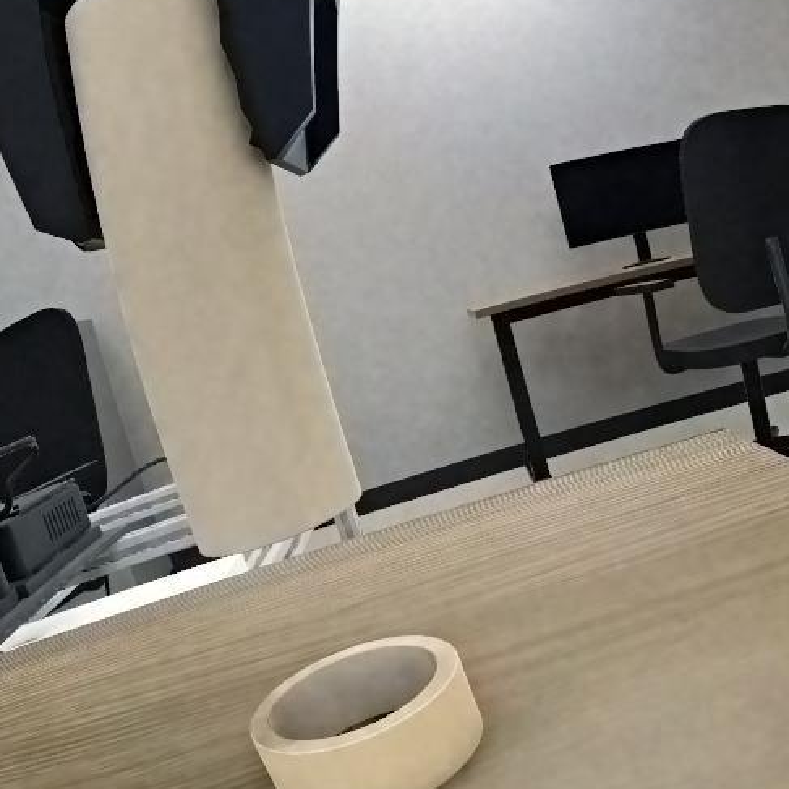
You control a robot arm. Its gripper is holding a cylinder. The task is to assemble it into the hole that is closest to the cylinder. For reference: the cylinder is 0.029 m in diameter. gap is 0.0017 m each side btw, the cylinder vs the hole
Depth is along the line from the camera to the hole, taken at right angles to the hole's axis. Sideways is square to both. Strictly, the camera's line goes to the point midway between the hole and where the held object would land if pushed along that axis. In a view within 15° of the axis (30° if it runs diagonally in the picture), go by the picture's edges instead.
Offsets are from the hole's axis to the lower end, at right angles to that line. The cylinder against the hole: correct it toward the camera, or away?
away
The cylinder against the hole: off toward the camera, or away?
toward the camera
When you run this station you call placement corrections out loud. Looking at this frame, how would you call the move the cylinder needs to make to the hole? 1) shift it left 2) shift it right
2
